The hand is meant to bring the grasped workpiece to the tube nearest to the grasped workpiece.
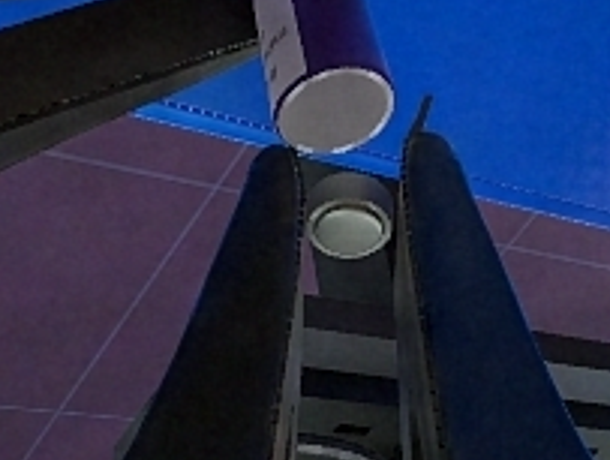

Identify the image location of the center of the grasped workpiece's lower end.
(349, 202)
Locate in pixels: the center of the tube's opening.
(336, 111)
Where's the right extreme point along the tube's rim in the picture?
(387, 97)
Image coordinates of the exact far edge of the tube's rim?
(343, 145)
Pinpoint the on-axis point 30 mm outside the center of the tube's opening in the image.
(406, 431)
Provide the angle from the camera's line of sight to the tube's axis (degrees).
51 deg
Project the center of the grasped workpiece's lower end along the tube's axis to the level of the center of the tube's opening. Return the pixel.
(338, 152)
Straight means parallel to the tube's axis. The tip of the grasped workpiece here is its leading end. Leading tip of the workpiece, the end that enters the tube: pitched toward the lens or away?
Away
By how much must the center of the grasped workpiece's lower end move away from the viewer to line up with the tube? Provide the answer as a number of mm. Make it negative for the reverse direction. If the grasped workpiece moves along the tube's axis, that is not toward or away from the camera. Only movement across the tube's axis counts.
-6.3
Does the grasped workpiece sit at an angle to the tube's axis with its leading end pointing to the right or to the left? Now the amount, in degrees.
Right, 11 deg
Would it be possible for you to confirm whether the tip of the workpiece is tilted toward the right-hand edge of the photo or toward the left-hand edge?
It is tilted toward the right-hand edge.
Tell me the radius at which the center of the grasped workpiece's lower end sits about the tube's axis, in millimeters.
6.3 mm
